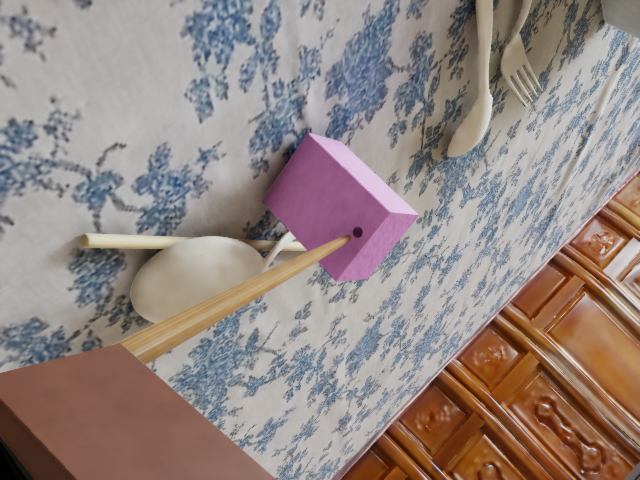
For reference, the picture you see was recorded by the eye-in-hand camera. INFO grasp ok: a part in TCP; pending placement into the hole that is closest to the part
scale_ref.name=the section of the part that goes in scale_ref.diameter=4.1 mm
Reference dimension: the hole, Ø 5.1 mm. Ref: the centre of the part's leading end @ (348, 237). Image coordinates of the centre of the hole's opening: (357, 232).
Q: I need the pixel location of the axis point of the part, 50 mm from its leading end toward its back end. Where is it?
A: (312, 256)
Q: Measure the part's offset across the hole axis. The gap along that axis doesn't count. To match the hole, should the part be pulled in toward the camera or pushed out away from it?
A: Pulled in
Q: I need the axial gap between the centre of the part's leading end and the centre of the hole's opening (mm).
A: 1.5 mm
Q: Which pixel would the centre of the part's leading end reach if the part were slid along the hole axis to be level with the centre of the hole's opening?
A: (350, 237)
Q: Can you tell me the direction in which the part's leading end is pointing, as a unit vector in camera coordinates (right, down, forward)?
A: [0.32, -0.15, 0.94]
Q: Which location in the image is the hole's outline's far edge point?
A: (352, 232)
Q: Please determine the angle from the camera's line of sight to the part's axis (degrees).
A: 18°
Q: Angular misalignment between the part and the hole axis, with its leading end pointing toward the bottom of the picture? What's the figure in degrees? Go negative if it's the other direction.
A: -9
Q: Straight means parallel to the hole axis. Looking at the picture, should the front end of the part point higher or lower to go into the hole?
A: lower
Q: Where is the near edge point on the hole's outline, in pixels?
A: (362, 232)
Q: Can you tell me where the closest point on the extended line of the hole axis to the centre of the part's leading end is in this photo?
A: (356, 232)
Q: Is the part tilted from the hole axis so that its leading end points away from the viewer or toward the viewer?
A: away
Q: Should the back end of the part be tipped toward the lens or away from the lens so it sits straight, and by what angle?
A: Away from the lens, 14°
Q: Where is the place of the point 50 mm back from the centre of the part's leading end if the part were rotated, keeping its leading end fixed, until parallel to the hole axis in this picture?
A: (284, 235)
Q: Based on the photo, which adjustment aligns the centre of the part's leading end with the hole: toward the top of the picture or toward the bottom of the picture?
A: up
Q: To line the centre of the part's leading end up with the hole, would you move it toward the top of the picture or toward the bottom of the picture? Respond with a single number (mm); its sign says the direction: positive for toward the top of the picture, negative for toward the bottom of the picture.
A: 2.4
